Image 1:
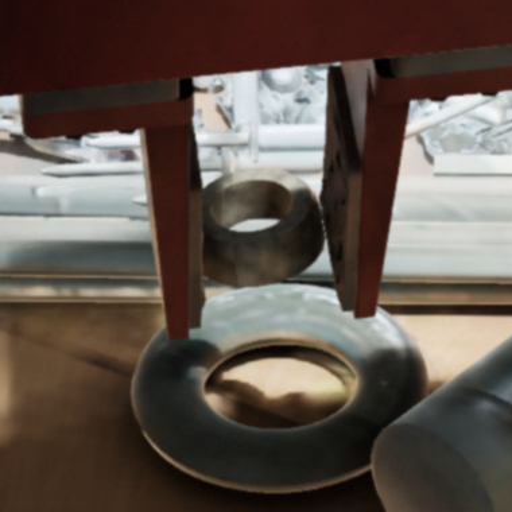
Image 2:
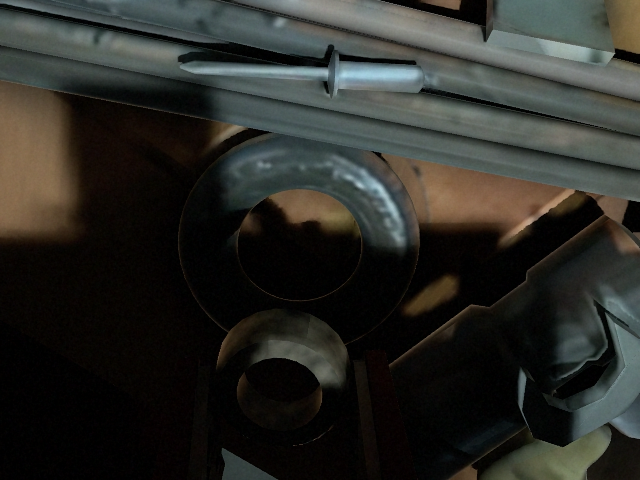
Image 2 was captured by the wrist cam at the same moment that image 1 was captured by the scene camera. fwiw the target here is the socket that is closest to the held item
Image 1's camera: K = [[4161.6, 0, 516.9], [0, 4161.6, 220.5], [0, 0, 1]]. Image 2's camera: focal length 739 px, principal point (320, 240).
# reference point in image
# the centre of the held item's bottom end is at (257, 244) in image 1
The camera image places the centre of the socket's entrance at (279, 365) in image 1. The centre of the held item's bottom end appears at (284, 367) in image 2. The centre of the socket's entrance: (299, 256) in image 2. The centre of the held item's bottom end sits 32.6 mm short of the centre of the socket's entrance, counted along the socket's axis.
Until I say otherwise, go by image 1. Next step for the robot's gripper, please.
Swing the held item's tail end 5 deg right, pivoting on its leading end. Move the held item 2.6 mm right and 6.6 mm farther from the camera. Then guide it straight in.
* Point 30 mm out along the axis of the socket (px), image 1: (272, 231)
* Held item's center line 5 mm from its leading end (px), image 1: (254, 220)
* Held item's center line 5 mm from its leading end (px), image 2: (281, 383)
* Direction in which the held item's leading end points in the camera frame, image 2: [0.05, -0.37, 0.93]
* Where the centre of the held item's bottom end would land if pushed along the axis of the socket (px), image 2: (285, 283)
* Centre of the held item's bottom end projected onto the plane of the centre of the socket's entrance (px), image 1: (265, 391)

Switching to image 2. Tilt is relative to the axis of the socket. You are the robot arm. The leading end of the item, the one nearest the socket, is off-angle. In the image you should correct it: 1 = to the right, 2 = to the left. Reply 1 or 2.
2
